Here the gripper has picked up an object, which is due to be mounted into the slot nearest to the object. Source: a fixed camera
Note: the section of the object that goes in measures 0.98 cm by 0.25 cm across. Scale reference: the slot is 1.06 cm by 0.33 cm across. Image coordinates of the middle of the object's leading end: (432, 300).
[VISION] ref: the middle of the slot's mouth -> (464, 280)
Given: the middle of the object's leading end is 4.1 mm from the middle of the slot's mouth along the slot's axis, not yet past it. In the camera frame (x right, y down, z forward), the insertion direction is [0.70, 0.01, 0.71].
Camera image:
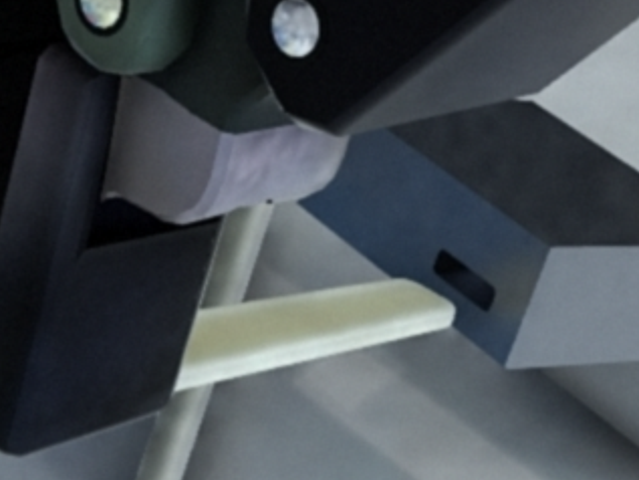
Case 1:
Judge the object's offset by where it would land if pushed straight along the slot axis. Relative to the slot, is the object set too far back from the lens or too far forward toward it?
Too far back from the lens, 1 mm.

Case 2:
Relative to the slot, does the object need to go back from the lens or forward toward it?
Forward toward the lens, 1 mm.

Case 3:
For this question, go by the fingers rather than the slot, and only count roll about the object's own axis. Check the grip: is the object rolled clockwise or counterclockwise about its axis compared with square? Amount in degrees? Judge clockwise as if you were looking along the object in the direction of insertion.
Counterclockwise, 1.8°

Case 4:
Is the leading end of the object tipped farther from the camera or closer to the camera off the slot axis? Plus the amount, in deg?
Farther, 10.8°

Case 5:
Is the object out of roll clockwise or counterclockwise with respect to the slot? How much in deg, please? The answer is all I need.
Counterclockwise, 2.0°

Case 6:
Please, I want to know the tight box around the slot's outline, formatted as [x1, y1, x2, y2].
[433, 249, 495, 311]

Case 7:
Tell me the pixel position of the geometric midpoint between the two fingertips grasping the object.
(10, 377)

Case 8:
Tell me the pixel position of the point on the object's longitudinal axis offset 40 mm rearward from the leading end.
(209, 343)

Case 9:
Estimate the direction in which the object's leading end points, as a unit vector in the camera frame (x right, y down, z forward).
[0.55, -0.07, 0.83]

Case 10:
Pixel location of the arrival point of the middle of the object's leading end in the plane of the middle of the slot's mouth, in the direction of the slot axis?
(457, 299)

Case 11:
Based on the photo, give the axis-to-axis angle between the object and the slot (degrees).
11.9°
